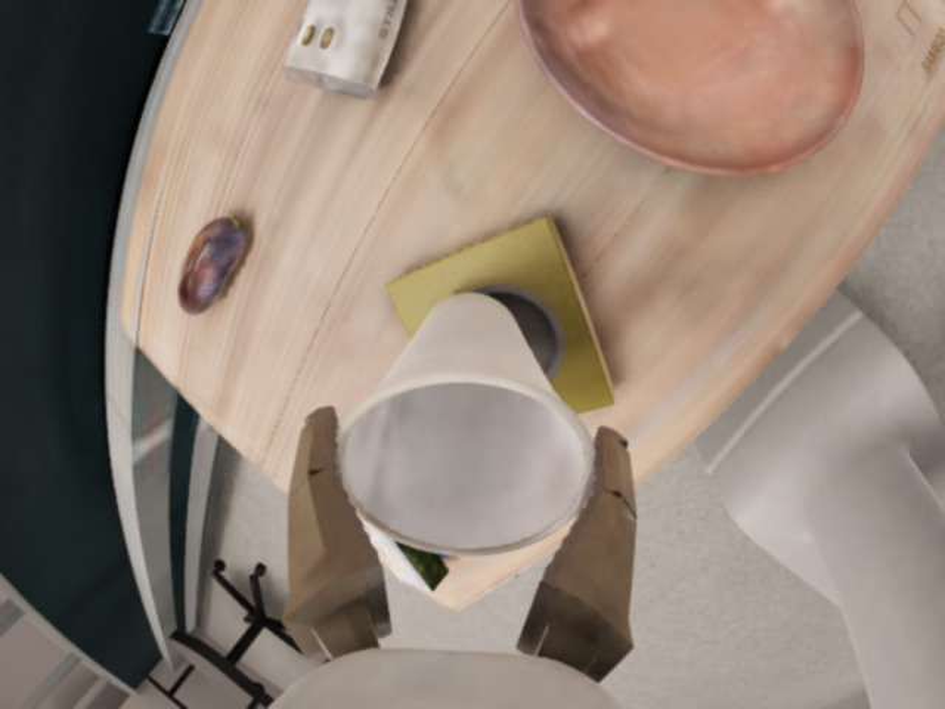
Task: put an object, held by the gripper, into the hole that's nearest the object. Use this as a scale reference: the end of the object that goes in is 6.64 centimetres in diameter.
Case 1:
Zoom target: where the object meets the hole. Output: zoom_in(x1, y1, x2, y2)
zoom_in(260, 200, 610, 550)
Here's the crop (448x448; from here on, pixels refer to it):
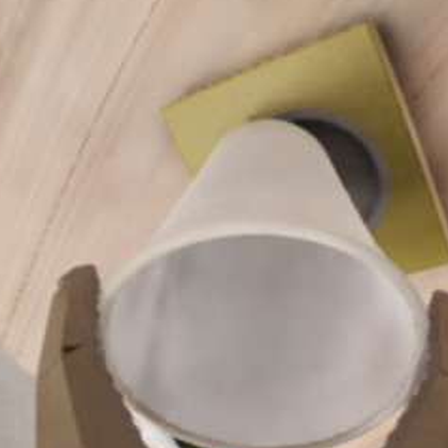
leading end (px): (269, 174)
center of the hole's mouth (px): (312, 185)
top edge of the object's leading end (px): (269, 118)
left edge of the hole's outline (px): (247, 178)
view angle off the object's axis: 28°
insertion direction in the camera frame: [0.28, -0.37, 0.89]
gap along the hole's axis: 10.1 mm
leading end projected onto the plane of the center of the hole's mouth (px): (275, 168)
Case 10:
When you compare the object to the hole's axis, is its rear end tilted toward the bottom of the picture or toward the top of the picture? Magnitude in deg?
down, 7°
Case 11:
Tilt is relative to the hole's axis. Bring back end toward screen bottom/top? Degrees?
Toward screen top, 7°
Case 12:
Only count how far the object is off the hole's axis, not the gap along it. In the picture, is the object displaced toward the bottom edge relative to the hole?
No
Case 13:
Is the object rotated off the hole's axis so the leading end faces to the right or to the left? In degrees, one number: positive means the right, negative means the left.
-15
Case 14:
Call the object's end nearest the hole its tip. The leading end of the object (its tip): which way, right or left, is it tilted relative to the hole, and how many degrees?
Left, 15°
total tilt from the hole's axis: 17°
